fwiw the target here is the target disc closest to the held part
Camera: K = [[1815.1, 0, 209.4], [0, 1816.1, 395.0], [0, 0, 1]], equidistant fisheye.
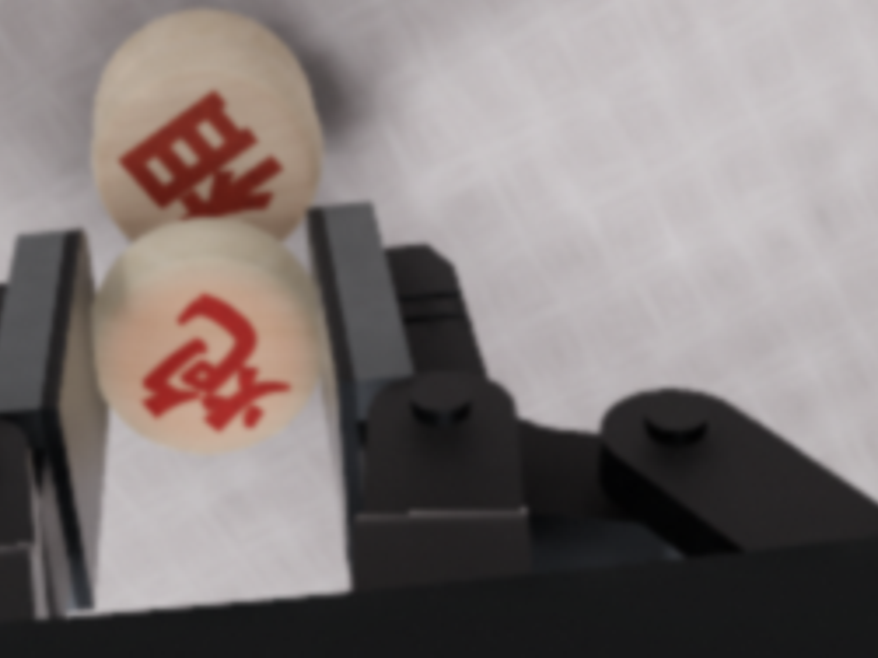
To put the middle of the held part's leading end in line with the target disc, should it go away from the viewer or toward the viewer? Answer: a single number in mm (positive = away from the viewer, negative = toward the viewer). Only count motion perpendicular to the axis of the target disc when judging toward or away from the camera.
-14
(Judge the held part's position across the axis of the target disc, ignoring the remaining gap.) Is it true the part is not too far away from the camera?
No
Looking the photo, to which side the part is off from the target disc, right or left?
Right
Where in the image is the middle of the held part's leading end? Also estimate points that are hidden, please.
(206, 311)
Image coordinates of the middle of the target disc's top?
(205, 175)
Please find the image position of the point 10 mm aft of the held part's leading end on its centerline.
(208, 359)
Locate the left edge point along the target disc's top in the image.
(93, 163)
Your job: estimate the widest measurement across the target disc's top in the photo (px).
222 px
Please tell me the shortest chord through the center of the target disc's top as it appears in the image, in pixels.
199 px
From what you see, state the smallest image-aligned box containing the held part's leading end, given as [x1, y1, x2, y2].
[96, 212, 317, 405]
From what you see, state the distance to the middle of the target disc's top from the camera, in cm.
18.9 cm
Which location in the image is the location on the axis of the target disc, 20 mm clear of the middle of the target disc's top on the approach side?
(195, 264)
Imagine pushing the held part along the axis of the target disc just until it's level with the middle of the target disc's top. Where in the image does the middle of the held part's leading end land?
(208, 297)
